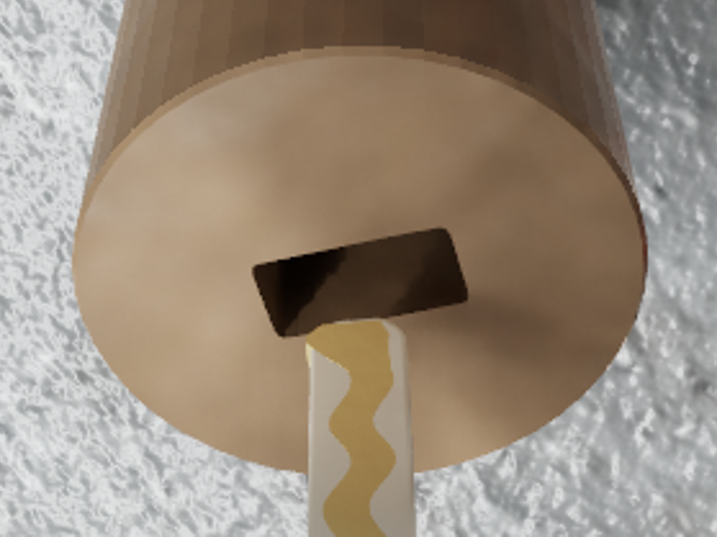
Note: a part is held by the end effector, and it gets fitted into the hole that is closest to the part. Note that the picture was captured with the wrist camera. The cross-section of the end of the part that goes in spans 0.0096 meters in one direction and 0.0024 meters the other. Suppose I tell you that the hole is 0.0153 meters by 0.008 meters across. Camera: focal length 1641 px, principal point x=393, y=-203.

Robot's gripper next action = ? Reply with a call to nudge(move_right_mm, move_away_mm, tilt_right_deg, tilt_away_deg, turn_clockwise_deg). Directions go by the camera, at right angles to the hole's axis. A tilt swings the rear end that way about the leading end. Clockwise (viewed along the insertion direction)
nudge(0.4, 0.0, -1, 0, -10)
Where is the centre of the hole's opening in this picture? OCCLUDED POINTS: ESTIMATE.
x=361, y=283
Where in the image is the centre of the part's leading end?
x=355, y=329
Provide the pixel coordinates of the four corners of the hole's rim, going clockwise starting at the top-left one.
x=248, y=265, x=447, y=224, x=471, y=302, x=277, y=340
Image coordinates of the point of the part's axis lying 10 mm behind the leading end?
x=357, y=440
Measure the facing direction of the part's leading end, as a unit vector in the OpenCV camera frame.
[-0.03, -0.47, 0.88]
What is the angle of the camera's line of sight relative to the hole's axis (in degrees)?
45
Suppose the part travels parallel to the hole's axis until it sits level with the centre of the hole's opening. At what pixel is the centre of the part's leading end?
x=355, y=283
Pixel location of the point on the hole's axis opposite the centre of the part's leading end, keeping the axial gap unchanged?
x=361, y=329
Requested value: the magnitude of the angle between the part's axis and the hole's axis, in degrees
1
